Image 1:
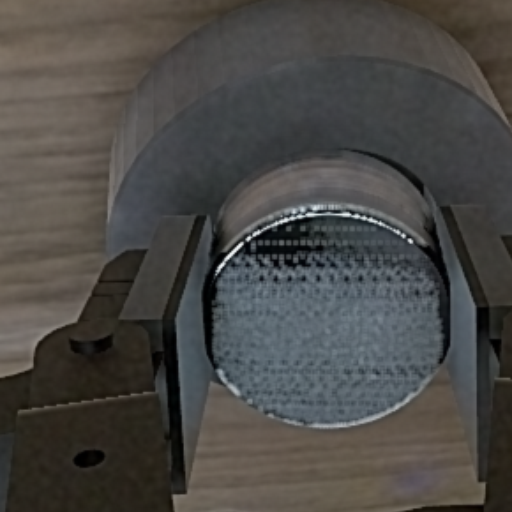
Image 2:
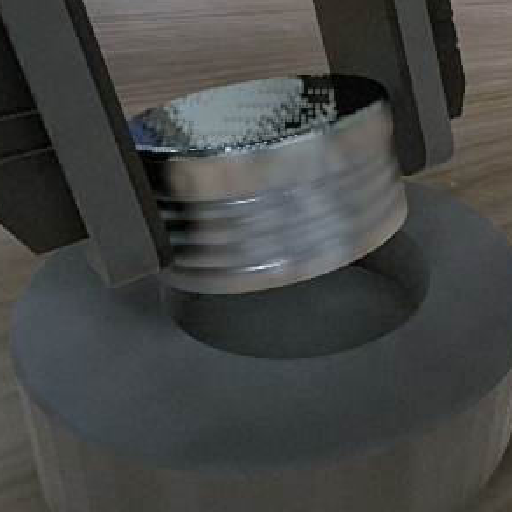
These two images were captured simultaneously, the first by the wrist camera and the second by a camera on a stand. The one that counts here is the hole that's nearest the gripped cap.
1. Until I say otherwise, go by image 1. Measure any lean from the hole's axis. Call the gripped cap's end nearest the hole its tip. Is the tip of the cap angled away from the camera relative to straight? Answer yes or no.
yes
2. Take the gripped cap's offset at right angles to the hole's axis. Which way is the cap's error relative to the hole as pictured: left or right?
Left
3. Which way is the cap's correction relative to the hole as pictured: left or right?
Right
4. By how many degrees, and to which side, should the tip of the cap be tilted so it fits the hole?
5° to the left
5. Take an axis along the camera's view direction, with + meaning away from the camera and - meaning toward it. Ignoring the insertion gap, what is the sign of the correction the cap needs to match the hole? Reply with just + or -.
+
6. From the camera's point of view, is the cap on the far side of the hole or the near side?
The near side
